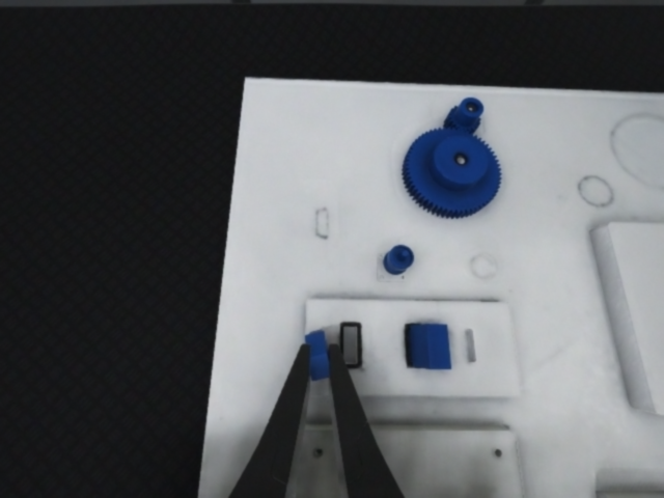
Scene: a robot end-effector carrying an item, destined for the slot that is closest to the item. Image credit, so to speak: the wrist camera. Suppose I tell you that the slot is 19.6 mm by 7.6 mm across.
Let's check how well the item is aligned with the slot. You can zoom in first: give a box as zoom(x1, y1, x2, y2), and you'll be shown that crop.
zoom(260, 290, 390, 420)
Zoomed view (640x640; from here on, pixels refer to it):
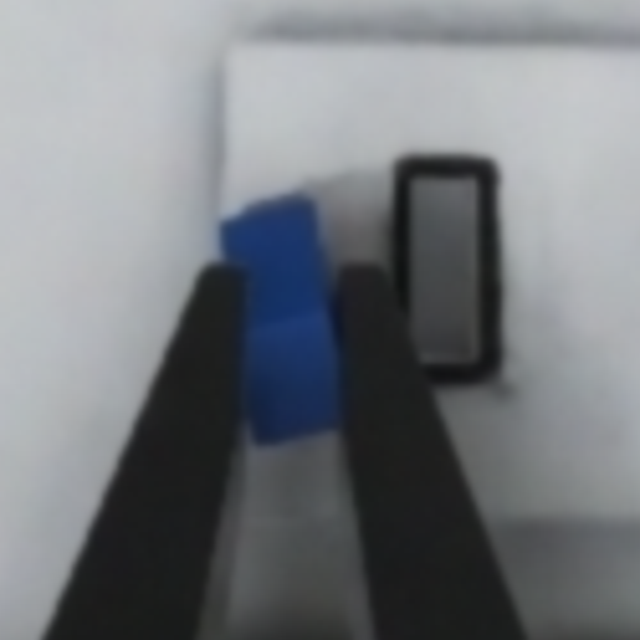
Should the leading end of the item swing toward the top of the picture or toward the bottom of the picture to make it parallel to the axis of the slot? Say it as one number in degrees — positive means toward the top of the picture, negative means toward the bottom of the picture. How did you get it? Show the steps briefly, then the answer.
Leading end at [295, 285]
20 mm back along its center line: [292, 351]
If it were straight, that would be at [294, 296]
The difference has a component of 55.9 px toward the bottom of the picture
At about 11.85 px/mm, that's 55.9 / 11.85 = 4.7 mm
Its rear end leans asin(4.7 / 20) = 14° that way, so its leading end points toward the top of the picture
Answer: -14
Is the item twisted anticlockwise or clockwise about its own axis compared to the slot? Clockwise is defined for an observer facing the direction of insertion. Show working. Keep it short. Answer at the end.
Across its leading end, its midline runs from [265, 293] to [325, 277]
Matched to the slot, that would run from [264, 284] to [326, 285]
So it's rolled about 15° anticlockwise
Answer: Anticlockwise
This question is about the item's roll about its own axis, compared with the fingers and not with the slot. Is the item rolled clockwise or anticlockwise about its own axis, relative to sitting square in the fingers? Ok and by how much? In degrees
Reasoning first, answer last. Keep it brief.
Across its leading end, its midline runs from [265, 293] to [325, 277]
Square in the fingers, that would run from [264, 285] to [326, 285]
So it's rolled about 15° anticlockwise
Answer: 15 degrees anticlockwise
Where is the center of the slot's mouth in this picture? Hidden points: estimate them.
[444, 268]
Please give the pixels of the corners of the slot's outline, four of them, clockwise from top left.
[410, 176], [478, 177], [480, 363], [410, 362]
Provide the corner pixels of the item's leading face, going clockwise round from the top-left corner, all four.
[243, 205], [303, 190], [346, 365], [286, 380]
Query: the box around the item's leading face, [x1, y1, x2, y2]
[243, 190, 346, 380]
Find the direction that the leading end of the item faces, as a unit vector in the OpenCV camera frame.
[-0.03, 0.04, 1.00]
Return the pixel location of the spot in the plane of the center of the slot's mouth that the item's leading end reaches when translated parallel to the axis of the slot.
[295, 280]
